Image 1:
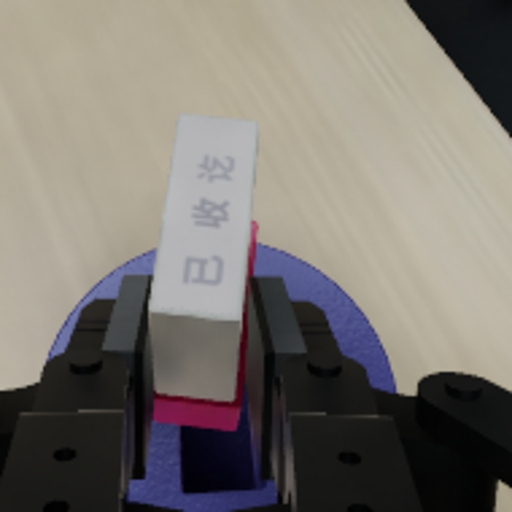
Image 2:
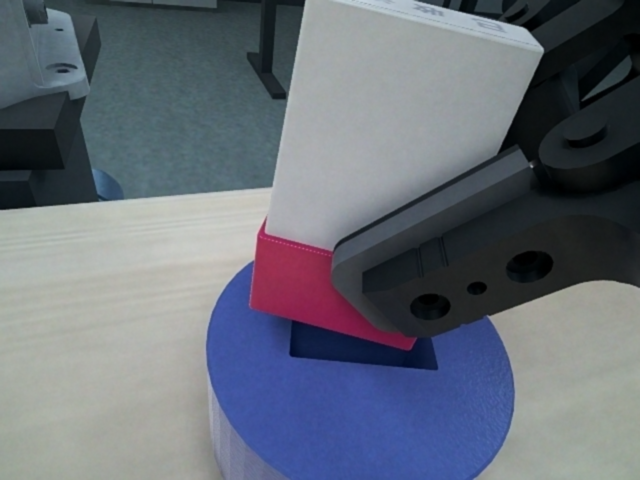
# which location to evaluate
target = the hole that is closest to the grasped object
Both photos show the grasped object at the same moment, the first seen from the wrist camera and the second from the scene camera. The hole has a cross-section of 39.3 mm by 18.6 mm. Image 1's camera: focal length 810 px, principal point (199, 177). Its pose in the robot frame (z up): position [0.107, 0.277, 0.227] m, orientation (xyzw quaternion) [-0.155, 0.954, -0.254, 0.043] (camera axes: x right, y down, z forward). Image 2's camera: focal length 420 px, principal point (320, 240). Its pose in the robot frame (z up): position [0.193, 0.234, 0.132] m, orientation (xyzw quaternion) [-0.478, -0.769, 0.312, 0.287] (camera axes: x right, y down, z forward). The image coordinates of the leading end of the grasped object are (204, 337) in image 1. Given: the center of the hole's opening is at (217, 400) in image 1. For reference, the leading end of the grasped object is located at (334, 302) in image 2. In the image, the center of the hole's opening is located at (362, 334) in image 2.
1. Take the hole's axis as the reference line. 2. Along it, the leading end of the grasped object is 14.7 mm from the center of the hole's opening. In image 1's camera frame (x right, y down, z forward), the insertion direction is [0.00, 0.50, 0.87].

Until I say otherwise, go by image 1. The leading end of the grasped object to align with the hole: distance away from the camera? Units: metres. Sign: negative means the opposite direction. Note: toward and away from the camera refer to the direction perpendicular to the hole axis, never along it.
-0.0099
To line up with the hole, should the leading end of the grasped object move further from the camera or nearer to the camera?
nearer
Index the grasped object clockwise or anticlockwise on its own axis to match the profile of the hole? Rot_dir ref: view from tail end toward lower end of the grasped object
anticlockwise
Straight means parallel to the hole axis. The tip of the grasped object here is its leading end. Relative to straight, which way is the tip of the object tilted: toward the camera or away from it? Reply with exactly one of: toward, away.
away
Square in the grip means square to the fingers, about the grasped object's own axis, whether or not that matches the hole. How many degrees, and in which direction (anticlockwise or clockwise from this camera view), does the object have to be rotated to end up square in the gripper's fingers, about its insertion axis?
6°, anticlockwise
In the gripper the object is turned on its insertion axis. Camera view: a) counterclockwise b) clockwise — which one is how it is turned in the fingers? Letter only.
b
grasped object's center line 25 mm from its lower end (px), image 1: (205, 299)
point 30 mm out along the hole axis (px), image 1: (220, 361)
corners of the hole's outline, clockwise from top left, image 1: (173, 321), (250, 316), (267, 489), (181, 494)
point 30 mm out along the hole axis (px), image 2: (390, 254)
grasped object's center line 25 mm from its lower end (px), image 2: (359, 222)
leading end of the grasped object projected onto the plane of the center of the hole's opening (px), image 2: (325, 338)
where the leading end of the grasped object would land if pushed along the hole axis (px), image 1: (204, 357)
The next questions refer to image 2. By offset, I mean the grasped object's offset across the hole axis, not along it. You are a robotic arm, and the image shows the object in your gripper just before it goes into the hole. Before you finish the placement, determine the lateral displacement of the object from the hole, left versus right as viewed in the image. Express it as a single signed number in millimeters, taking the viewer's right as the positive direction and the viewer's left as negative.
-9.2 mm
